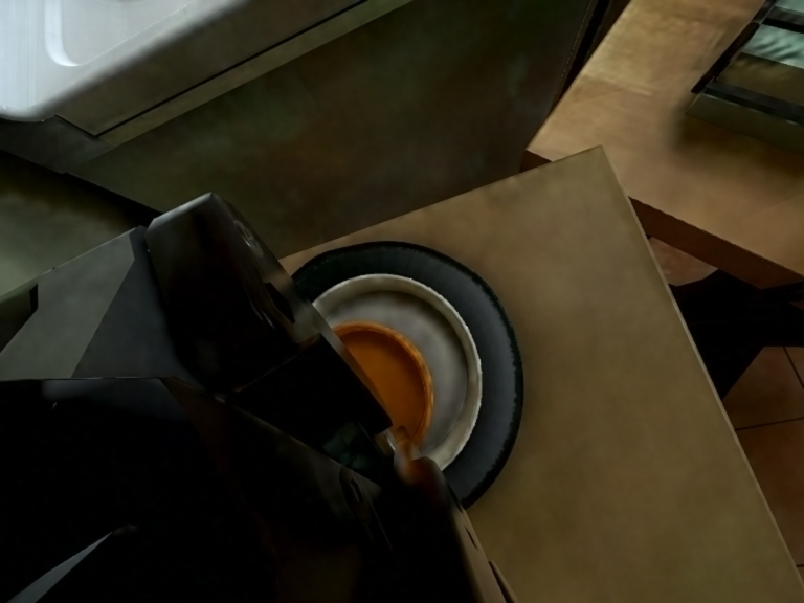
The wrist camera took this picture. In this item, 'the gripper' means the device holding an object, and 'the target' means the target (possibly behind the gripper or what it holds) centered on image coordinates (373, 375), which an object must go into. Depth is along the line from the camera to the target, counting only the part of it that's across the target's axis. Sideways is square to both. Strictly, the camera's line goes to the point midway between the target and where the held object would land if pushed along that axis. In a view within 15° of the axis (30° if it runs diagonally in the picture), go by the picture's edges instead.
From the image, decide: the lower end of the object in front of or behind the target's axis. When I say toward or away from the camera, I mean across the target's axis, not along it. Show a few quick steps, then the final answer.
Leading end at [367, 391], target at [373, 375]
Gap along the axis ≈ 4.6 mm
Pushed straight in, it lands at [370, 389]
Its miss has a component of 8.0 px away from the viewer
Scale that way ≈ 2.12 px/mm
Offset = 8.0 / 2.12 = 3.8 mm
So: Behind
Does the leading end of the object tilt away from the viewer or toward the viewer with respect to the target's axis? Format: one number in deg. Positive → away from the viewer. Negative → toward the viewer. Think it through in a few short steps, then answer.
If it were straight, the object would be seen about 22° from end-on
It's seen about 23° from end-on
Its rear end leans 23 - 22 = 1° away from the viewer, so its leading end points toward the viewer
So: -1
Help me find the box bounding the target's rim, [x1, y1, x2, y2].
[286, 278, 475, 482]
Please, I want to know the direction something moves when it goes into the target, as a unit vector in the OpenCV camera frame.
[0.22, 0.13, 0.97]
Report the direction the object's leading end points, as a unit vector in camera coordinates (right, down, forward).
[0.24, 0.12, 0.96]
